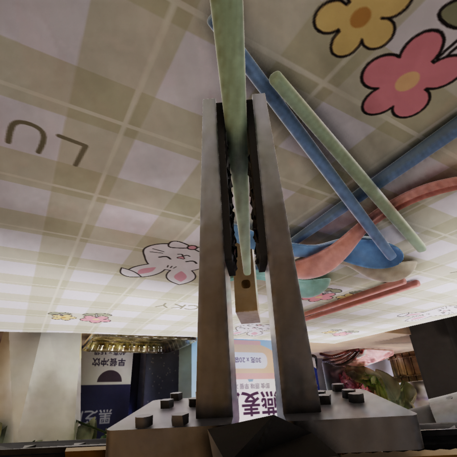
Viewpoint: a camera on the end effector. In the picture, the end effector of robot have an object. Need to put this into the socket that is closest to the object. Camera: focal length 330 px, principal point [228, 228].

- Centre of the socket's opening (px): [245, 284]
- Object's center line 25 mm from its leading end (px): [246, 258]
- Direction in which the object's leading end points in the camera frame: [0.08, 0.46, 0.88]
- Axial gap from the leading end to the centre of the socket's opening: 17.7 mm
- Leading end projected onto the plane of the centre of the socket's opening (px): [249, 281]

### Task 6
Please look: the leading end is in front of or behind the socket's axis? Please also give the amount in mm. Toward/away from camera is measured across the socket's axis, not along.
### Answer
1.5 mm behind

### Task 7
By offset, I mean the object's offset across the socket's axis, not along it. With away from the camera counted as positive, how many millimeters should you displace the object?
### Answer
-1.5 mm

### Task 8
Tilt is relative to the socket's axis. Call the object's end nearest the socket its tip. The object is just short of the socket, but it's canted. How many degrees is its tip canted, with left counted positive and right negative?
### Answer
+3.3°

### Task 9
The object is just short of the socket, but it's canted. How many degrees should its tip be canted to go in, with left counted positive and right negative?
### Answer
-3.3°

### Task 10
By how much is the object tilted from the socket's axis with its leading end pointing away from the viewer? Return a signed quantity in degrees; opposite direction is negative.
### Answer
1.0
